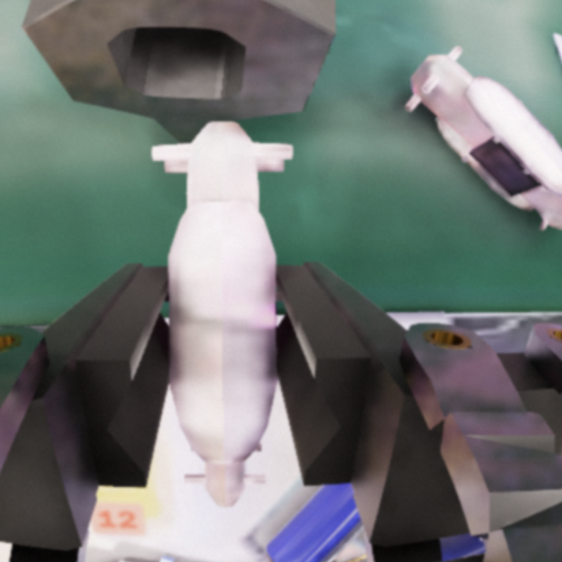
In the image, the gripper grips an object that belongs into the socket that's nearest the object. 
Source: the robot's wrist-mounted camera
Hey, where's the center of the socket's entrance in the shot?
(178, 66)

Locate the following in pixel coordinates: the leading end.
(223, 128)

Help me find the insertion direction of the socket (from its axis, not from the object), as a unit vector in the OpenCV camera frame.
[0.08, -1.00, -0.04]

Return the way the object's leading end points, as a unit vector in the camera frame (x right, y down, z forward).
[0.00, -0.98, -0.21]

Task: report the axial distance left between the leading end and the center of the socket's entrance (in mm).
15.3 mm

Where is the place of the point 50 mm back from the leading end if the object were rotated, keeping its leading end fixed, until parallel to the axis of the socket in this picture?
(205, 338)

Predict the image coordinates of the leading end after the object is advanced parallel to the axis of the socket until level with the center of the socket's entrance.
(228, 75)

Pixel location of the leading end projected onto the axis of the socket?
(171, 120)

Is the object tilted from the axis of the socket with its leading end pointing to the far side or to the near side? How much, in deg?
near side, 9°

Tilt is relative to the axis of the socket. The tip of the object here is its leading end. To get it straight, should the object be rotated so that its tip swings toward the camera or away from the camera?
Away from the camera

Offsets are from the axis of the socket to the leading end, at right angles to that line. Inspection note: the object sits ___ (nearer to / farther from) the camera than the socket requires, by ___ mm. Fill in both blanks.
Farther from, 2.0 mm

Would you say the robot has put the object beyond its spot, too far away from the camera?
Yes

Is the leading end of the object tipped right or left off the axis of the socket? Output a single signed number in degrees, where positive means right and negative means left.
-6

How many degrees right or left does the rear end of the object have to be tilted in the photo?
6° left.
